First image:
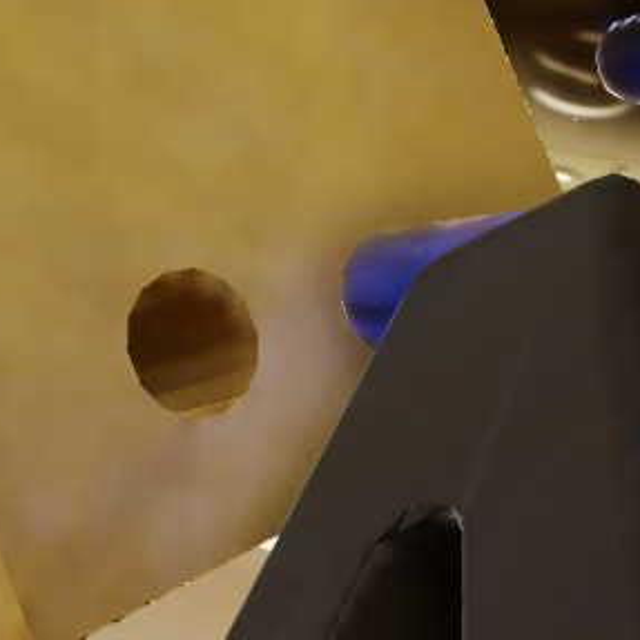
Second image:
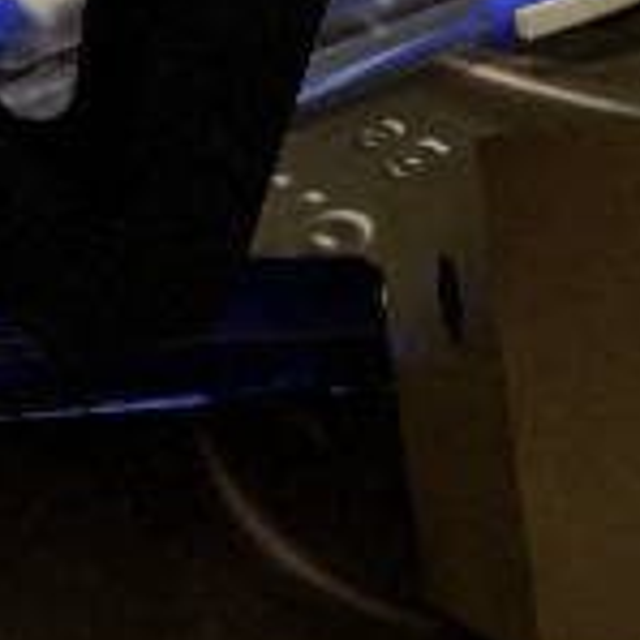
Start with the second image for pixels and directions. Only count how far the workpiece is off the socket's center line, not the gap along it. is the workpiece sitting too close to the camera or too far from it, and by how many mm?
too far from the camera, 10 mm
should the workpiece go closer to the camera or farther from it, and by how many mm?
closer to the camera, 10 mm
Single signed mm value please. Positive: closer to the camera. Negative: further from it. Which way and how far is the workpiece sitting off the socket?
-10
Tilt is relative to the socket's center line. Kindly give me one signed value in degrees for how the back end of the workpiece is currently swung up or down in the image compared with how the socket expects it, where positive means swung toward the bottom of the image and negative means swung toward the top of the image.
-6°
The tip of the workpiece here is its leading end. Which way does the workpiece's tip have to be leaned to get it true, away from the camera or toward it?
Toward
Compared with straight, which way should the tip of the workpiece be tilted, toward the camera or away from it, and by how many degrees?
Toward the camera, 6°
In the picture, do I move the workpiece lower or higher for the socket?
Move it lower in the picture.
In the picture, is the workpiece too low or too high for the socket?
It's too high in the picture.
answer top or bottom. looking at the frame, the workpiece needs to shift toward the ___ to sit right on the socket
bottom
